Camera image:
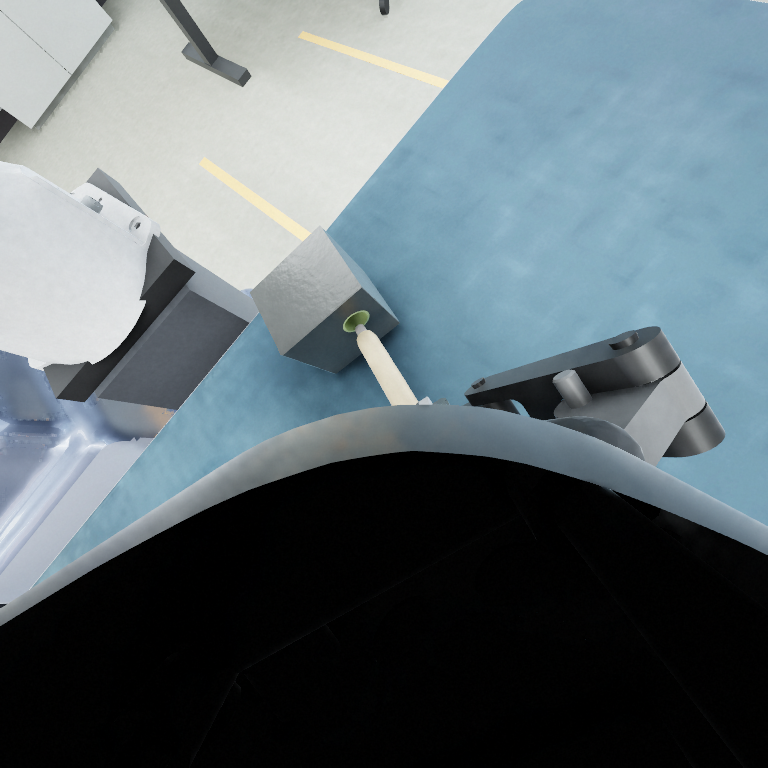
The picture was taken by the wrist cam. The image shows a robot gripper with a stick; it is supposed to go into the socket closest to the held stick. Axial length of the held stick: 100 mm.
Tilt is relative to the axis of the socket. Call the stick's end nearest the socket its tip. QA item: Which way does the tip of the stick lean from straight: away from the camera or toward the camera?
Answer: The tip leans 5° away from the camera.
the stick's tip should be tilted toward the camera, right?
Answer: yes
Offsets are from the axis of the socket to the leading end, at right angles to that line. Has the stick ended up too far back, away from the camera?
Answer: Yes
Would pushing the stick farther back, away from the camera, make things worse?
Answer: Yes
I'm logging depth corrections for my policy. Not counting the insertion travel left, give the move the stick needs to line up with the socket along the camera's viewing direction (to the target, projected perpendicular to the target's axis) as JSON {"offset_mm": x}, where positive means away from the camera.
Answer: {"offset_mm": -1.9}
